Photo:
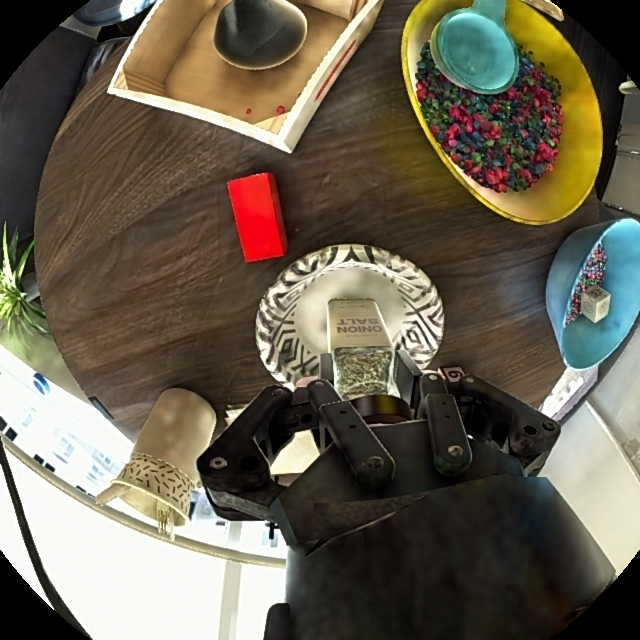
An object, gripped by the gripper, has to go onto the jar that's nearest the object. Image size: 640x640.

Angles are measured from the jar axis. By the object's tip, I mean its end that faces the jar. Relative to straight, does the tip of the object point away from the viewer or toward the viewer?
toward
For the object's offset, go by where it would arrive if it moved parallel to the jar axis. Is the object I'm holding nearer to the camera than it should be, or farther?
It's nearer than it should be.
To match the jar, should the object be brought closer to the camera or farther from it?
Farther
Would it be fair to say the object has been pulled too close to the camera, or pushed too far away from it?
pulled
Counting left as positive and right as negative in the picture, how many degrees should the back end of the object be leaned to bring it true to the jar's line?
-2°
